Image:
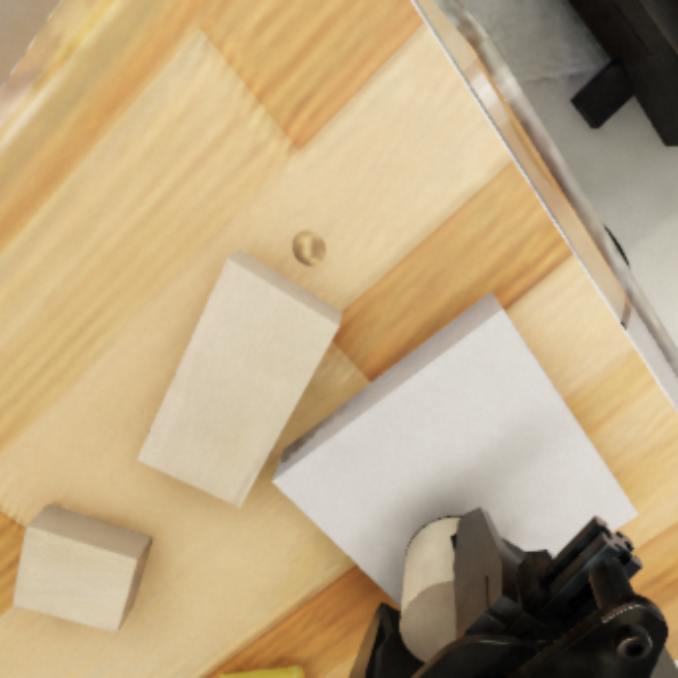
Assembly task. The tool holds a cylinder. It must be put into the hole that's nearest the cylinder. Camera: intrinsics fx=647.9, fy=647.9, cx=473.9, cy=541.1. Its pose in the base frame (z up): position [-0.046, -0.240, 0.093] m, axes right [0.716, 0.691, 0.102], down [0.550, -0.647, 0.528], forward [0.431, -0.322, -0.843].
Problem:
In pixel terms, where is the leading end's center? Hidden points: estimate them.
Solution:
(457, 561)
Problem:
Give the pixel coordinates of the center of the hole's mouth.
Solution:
(455, 559)
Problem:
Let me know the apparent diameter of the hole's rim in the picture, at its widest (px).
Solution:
101 px
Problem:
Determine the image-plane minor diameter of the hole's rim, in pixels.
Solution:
84 px
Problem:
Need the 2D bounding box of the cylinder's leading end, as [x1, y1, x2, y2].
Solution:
[406, 516, 507, 601]
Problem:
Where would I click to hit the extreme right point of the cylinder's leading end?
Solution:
(507, 555)
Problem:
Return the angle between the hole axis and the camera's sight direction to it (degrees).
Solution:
34°
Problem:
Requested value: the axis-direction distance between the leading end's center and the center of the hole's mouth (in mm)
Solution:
5.6 mm
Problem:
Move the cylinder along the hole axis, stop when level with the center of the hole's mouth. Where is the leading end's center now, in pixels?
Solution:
(455, 550)
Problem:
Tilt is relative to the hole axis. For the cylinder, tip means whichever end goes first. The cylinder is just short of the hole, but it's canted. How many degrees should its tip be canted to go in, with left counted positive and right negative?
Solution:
+3°
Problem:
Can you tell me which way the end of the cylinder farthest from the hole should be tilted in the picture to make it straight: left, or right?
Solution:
Right
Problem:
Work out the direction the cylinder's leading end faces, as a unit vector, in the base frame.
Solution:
[0.05, 0.04, -1.00]
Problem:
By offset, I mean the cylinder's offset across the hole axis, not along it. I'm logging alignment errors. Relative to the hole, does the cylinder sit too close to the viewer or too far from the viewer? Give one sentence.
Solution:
It sits too close to the viewer.
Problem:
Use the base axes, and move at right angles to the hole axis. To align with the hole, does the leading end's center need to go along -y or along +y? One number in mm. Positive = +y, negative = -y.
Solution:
-2.2
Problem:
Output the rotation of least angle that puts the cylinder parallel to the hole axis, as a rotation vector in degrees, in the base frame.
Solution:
[-2, 3, 0]
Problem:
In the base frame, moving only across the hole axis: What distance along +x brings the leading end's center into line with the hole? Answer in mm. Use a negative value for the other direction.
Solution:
2.2
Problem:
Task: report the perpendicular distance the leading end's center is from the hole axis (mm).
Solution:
3.1 mm
